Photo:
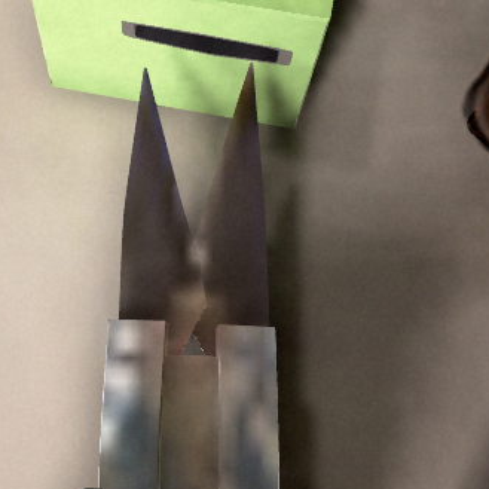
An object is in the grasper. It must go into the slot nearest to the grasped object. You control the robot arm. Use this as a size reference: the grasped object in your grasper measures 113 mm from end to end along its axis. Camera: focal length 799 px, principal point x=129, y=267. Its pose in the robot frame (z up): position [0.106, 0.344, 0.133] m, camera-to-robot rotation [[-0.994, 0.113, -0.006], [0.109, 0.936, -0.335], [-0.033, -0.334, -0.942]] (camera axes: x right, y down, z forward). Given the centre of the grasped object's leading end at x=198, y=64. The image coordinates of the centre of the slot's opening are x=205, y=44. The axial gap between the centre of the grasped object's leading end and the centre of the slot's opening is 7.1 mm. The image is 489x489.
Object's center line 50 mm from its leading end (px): x=193, y=389
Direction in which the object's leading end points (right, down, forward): [0.03, -0.98, 0.20]
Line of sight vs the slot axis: 55 degrees
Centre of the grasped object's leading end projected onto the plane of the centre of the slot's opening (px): x=206, y=26
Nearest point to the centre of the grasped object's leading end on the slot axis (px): x=197, y=81
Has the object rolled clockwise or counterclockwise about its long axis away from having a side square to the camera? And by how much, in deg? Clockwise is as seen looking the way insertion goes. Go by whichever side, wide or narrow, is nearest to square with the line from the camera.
Clockwise, 1 degree
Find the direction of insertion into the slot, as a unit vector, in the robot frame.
[-0.32, -0.95, 0.00]
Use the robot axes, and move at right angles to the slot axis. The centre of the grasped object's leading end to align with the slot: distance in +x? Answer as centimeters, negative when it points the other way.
-0.01
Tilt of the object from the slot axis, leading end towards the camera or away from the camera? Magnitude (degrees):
Towards, 7 degrees
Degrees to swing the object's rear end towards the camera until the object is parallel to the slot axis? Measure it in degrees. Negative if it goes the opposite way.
7
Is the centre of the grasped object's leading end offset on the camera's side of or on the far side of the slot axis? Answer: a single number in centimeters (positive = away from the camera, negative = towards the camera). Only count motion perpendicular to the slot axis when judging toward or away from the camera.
-0.48
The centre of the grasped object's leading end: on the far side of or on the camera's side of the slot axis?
Camera's side
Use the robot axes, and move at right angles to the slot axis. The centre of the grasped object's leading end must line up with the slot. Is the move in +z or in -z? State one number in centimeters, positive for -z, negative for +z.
0.48
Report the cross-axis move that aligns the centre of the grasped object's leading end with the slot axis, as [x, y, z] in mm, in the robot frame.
[-0.1, 0.0, -4.8]
